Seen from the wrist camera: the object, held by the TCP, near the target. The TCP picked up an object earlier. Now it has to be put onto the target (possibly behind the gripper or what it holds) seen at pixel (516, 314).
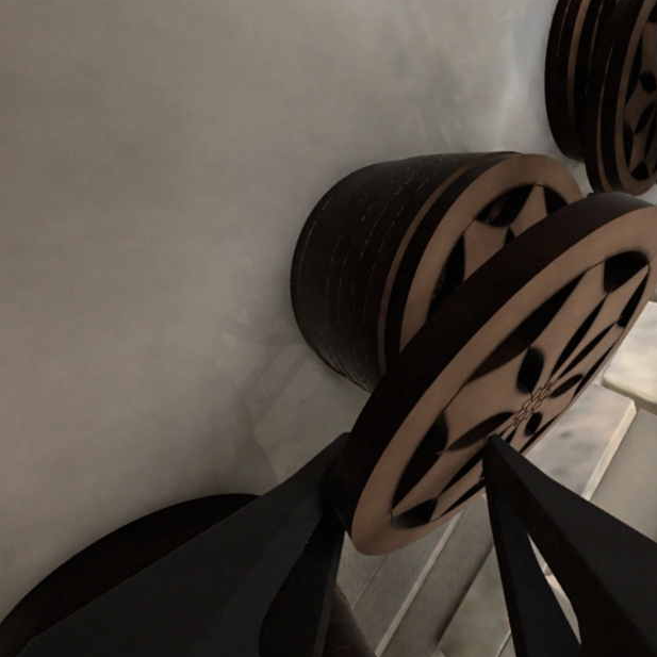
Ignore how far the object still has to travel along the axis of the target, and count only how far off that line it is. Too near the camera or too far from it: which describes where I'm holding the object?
Too near the camera.

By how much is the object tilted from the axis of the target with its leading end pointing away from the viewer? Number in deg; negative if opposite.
-8

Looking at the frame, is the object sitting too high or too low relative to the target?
Too low

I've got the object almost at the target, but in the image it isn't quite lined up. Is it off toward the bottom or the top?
bottom

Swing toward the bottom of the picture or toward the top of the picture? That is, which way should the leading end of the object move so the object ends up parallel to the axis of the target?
down

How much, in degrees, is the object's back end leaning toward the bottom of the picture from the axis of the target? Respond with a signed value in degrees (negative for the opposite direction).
15

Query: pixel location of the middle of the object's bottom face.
(510, 384)

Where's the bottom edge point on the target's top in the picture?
(458, 446)

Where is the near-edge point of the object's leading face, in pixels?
(381, 376)

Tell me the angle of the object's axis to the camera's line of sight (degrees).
74 degrees

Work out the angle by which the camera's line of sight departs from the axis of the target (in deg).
59 degrees

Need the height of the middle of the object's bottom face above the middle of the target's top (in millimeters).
27.0 mm

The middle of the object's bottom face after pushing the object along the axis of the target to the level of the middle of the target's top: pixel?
(456, 355)
